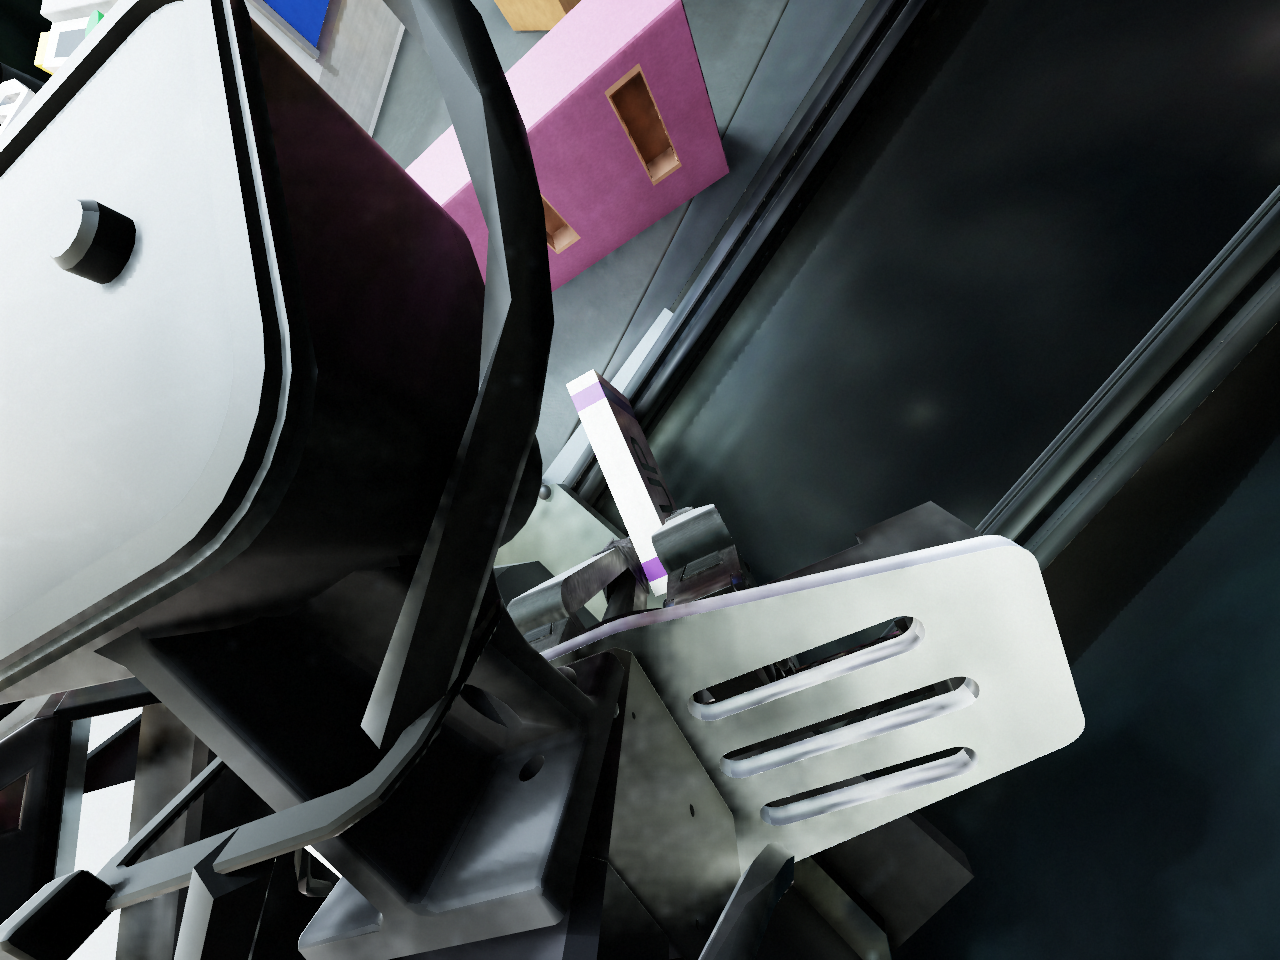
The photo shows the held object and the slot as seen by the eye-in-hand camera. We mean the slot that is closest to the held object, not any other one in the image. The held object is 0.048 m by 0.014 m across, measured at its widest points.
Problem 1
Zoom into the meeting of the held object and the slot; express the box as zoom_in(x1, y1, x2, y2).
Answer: zoom_in(380, 190, 910, 720)
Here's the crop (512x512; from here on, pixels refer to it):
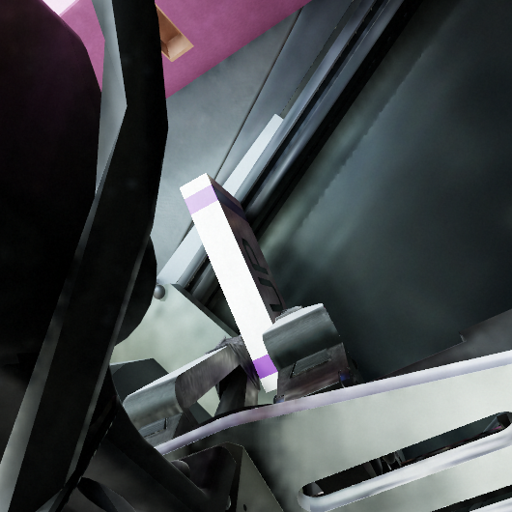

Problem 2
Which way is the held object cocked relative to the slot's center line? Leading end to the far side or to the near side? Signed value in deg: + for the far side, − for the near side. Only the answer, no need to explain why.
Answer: -1

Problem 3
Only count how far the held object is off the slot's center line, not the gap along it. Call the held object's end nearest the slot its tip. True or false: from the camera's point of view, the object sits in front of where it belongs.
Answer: False

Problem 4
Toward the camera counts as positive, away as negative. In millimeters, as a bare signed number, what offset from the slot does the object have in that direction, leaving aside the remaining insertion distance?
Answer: -7

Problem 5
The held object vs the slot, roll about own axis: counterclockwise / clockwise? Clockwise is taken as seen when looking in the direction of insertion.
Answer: Clockwise

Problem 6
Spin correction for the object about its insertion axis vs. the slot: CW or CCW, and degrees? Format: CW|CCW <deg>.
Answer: CCW 8

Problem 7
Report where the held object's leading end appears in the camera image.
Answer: (212, 195)

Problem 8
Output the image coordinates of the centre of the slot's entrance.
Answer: (154, 25)

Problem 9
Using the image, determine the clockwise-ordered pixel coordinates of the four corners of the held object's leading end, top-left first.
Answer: (179, 187), (206, 172), (239, 201), (217, 213)

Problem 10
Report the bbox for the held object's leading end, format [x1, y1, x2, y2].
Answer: [179, 172, 239, 213]

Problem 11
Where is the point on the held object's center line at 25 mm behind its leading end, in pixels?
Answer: (231, 239)

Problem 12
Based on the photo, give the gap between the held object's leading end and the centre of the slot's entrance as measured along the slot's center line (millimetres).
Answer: 98 mm

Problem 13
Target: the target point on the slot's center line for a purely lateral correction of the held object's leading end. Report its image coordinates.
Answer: (210, 188)

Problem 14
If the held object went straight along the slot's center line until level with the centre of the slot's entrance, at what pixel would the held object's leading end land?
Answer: (158, 36)

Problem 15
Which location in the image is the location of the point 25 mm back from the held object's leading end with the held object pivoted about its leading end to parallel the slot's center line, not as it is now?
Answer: (228, 240)
